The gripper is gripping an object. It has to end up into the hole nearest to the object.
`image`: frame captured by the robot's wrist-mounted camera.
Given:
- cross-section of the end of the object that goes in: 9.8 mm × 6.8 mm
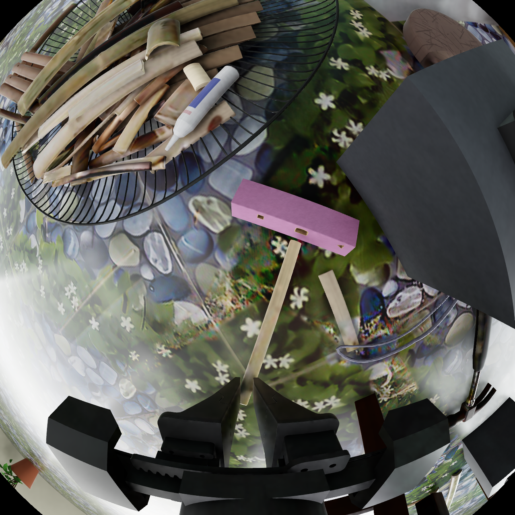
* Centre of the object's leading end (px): (295, 241)
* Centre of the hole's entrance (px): (301, 231)
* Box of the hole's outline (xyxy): [295, 228, 307, 235]
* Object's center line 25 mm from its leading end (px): (287, 268)
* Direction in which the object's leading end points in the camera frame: [0.33, -0.88, 0.35]
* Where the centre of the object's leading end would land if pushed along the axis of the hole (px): (298, 234)
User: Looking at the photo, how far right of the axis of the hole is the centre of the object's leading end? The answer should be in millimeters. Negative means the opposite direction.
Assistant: -2
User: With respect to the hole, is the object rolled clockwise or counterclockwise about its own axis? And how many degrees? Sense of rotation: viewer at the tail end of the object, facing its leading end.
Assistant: Unclear from this view: somewhere between 22° clockwise and 18° counterclockwise. I'd look again from closer, or from another side.
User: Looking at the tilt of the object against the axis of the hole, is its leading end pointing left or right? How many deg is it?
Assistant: 0°
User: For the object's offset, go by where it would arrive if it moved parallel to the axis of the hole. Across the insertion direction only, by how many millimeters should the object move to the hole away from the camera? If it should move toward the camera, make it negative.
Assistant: -6 mm
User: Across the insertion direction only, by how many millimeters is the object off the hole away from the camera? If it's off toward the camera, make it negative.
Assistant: +6 mm
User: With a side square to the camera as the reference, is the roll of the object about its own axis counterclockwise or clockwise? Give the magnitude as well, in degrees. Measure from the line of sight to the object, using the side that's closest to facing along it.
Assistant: Hard to tell from this view: probably between 22° clockwise and 18° counterclockwise. I'd look again from closer, or from another side.
